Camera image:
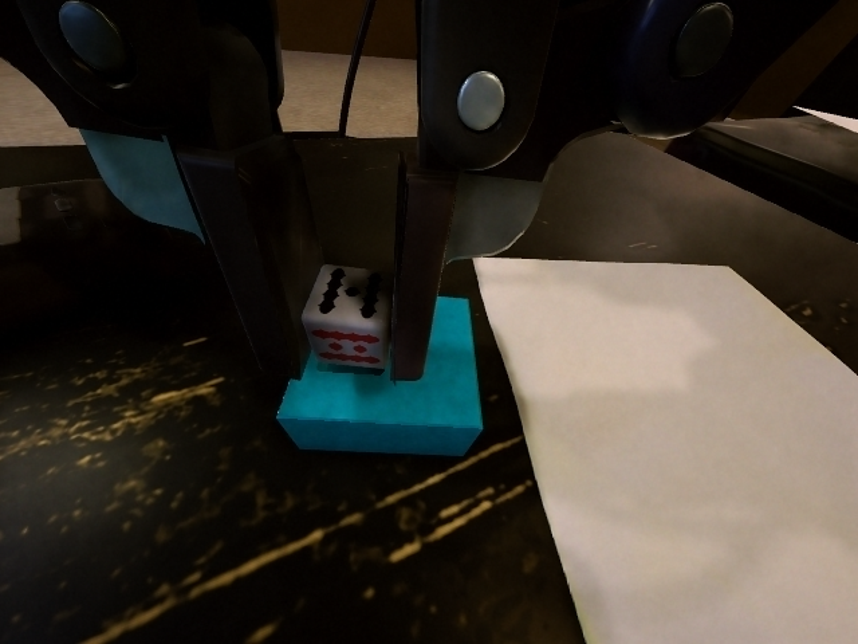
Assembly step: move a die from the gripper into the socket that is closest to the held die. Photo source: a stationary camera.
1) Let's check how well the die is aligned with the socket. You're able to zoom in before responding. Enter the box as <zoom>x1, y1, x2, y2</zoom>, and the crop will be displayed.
<zoom>220, 260, 430, 470</zoom>
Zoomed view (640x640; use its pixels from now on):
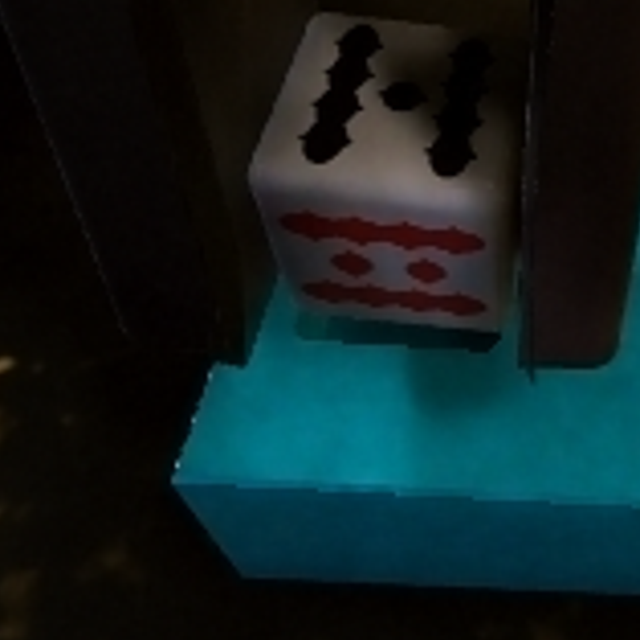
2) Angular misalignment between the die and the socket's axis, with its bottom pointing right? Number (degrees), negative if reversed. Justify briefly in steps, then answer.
Bottom at [421, 241]
10 mm back along its center line: [412, 156]
If it were straight, that would be at [411, 155]
The difference has a component of 1.2 px right
At about 14.78 px/mm, that's 1.2 / 14.78 = 0.1 mm
Its rear end leans asin(0.1 / 10) = 1° that way, so its bottom points left
Answer: -1
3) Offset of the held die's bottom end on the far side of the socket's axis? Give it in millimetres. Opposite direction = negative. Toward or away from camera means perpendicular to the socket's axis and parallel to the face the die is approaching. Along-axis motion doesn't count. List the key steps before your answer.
Bottom at [421, 241], socket at [412, 261]
Gap along the axis ≈ 12.1 mm
Pushed straight in, it lands at [431, 322]
Its miss has a component of 62.6 px towards the camera
Scale that way ≈ 9.2 px/mm
Offset = 62.6 / 9.2 = 6.8 mm
Answer: -6.8
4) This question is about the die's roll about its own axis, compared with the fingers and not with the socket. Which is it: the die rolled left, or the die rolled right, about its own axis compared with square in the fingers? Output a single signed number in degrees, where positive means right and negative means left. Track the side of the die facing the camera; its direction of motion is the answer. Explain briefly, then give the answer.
Across its bottom, its midline runs from [317, 230] to [523, 252]
Square in the fingers, that would run from [315, 235] to [524, 247]
So it's rolled about 3° left
Answer: -3
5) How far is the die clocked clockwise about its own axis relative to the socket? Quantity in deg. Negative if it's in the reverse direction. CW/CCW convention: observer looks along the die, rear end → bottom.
2
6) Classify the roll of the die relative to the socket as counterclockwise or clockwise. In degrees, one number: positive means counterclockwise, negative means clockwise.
-2
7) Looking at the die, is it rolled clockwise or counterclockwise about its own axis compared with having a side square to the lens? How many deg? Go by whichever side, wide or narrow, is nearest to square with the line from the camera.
clockwise, 16°
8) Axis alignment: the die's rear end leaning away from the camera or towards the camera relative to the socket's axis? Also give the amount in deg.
0°
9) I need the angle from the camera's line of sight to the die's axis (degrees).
36°
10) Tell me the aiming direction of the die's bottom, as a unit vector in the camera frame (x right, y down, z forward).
[-0.13, 0.64, 0.76]
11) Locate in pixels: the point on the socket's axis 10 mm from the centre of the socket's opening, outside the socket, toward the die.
[402, 193]
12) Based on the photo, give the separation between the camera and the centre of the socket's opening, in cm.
8.4 cm
